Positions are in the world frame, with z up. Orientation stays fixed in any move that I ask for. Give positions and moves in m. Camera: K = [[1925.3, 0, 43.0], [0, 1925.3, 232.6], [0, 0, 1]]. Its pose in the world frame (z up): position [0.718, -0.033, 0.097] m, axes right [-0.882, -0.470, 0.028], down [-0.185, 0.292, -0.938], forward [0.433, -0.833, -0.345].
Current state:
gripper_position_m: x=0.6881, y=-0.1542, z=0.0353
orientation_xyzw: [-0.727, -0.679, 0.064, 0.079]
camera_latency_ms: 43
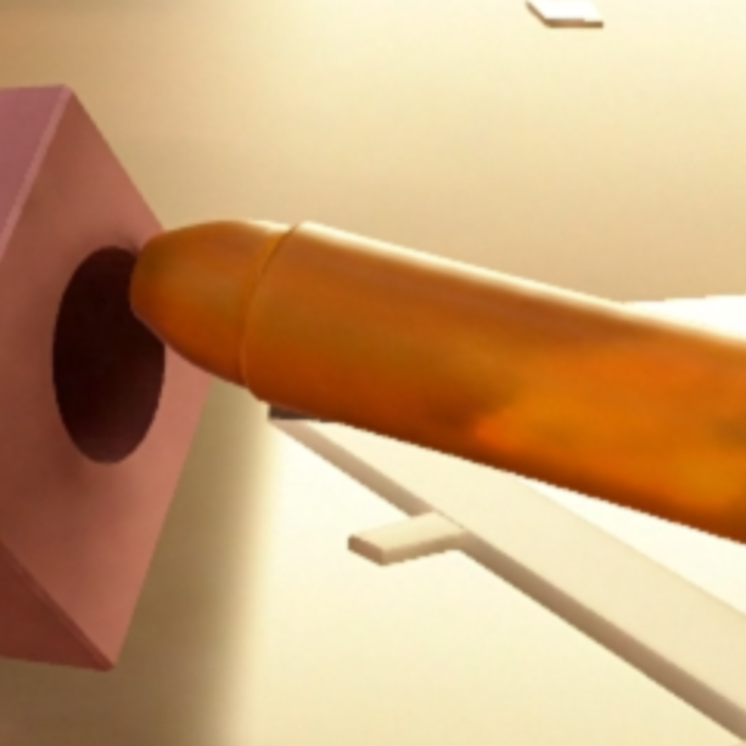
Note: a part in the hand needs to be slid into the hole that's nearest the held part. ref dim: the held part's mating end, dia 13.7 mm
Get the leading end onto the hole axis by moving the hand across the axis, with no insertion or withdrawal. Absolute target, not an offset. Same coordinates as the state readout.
x=0.6873, y=-0.1495, z=0.0305
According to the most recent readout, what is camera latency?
43 ms
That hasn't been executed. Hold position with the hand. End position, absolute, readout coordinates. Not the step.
x=0.6881, y=-0.1542, z=0.0353
